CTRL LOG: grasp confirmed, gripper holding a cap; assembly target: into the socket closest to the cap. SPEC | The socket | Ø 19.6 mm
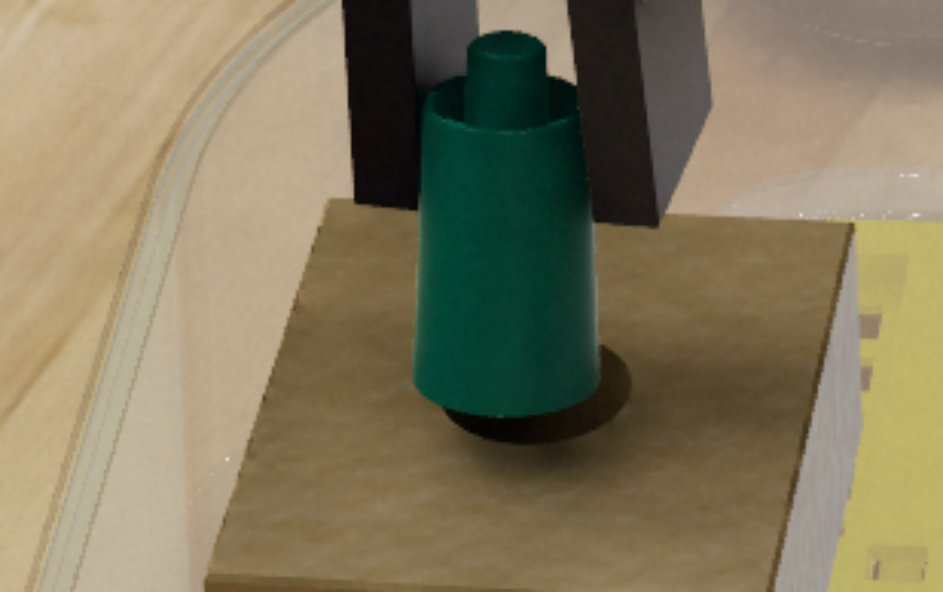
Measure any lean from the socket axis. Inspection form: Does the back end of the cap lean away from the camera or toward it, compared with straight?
The back end leans 11° away from the camera.
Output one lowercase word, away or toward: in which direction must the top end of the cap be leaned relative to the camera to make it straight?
toward
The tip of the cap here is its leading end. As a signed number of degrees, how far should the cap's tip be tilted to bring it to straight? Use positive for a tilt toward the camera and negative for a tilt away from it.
-11°
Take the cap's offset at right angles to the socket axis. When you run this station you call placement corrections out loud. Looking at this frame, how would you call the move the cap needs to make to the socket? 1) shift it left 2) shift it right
2
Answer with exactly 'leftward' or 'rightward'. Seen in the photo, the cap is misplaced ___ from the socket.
leftward
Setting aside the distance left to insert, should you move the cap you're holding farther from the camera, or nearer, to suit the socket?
Farther
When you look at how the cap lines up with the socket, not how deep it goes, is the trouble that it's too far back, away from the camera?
No
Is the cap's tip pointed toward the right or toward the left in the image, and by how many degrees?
Toward the left, 4°
